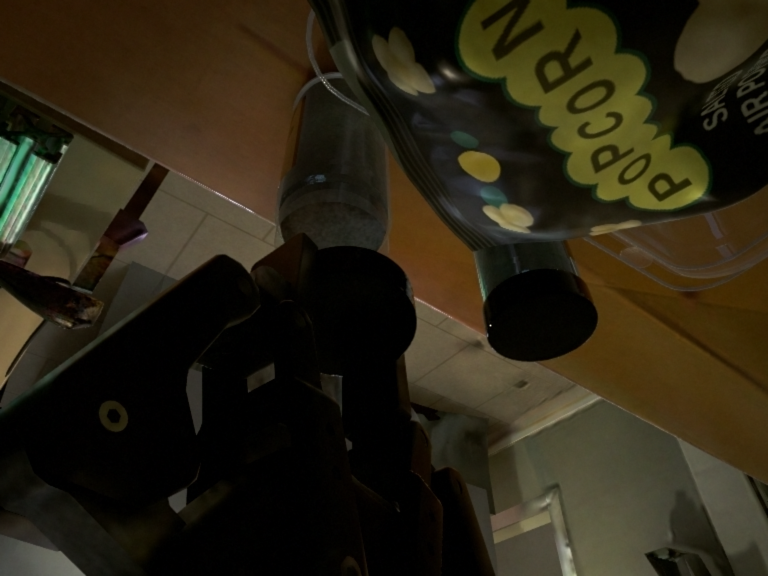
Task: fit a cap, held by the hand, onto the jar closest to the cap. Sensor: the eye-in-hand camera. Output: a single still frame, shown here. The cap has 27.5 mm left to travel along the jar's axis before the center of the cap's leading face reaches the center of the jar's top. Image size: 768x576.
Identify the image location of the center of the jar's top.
[333, 231]
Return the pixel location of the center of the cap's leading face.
[345, 301]
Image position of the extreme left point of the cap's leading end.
[276, 299]
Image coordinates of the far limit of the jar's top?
[331, 268]
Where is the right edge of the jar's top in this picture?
[385, 234]
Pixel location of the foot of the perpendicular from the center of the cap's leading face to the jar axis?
[329, 287]
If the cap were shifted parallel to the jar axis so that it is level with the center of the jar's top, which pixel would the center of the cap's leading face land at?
[347, 245]
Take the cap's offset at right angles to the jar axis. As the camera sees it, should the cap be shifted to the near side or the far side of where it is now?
the near side
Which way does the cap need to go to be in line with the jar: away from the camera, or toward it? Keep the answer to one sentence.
It needs to go toward the camera.
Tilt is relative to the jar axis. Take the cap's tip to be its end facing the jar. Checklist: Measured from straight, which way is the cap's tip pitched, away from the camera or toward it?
The tip is pitched 8° away from the camera.
